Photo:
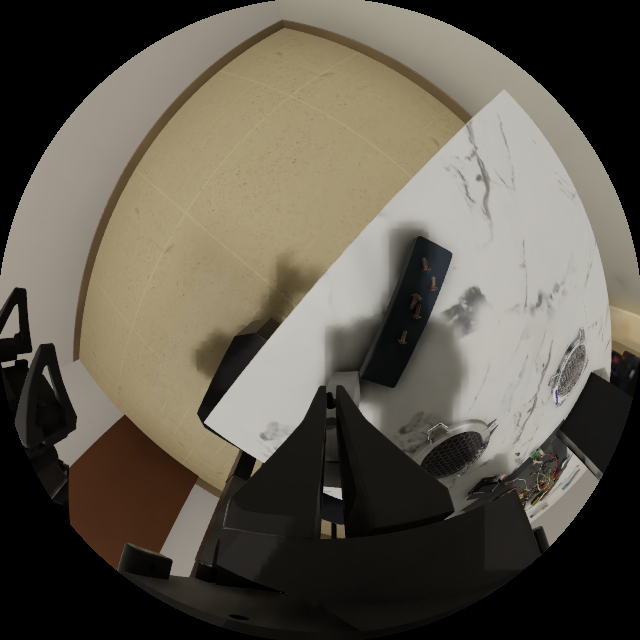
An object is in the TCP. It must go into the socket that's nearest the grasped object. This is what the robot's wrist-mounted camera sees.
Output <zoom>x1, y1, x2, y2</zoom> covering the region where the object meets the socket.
<zoom>300, 350, 410, 460</zoom>
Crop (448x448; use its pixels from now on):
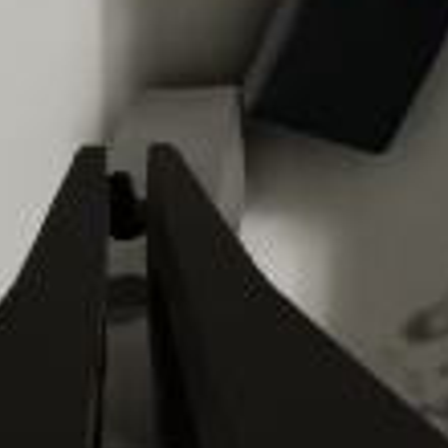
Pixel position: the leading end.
[127, 224]
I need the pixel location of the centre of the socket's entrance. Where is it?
[119, 298]
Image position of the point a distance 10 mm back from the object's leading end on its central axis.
[118, 179]
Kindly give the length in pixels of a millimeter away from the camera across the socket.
4.4
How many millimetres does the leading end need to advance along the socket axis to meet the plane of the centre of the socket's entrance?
18.7 mm
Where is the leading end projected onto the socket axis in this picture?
[102, 196]
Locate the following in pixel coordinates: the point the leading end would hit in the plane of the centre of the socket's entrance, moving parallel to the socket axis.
[144, 327]
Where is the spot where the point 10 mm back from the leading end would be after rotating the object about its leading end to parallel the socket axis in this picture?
[117, 160]
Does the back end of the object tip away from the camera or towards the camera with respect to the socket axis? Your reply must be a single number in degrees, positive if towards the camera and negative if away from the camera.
+19
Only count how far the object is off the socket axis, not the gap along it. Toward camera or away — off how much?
7.2 mm toward the camera.
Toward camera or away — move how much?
7.2 mm away from the camera.
